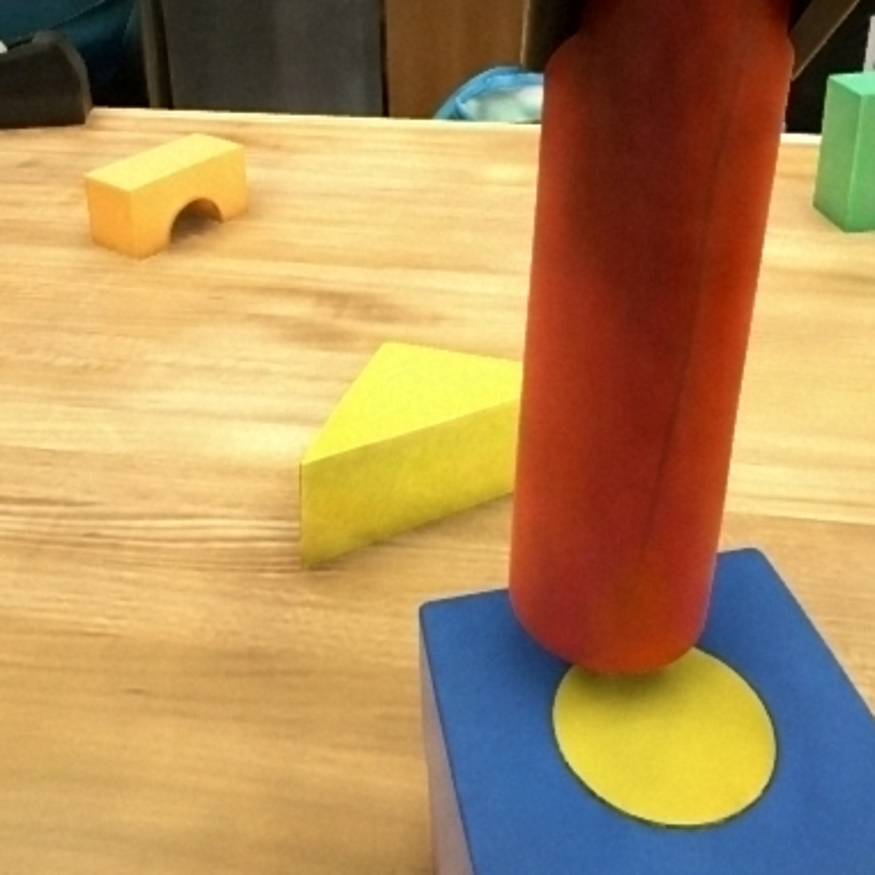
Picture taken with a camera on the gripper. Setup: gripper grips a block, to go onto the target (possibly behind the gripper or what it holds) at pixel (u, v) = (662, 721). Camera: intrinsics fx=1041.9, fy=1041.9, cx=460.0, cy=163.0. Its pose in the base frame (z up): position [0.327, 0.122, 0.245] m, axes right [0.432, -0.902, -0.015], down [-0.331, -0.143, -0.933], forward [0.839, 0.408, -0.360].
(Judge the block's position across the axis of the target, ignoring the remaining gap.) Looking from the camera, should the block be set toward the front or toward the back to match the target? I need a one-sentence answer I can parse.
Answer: It should be set toward the front.

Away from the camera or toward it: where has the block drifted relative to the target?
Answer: Away from it

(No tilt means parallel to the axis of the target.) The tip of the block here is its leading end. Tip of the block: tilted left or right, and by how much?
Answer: Left by 3°

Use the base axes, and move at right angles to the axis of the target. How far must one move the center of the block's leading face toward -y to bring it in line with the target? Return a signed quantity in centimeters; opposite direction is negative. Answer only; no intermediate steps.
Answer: 1.54

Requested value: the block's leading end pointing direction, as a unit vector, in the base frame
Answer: [0.01, 0.06, -1.00]

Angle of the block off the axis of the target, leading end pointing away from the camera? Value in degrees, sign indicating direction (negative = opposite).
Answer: 1

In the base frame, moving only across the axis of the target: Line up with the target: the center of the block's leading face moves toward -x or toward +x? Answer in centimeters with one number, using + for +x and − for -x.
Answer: -1.39

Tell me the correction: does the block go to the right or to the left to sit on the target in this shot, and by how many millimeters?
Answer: To the right, 11.5 millimeters

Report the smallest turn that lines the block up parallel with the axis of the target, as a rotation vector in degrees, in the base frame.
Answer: [-3, 1, 0]
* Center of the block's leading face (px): (606,594)
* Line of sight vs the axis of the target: 41 deg
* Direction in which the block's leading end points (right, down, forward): [-0.04, 0.92, 0.39]
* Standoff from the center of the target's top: 1.02 cm
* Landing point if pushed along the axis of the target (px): (604,636)
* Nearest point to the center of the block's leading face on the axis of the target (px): (666,677)
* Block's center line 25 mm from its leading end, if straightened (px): (610,486)
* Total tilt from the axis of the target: 4 deg
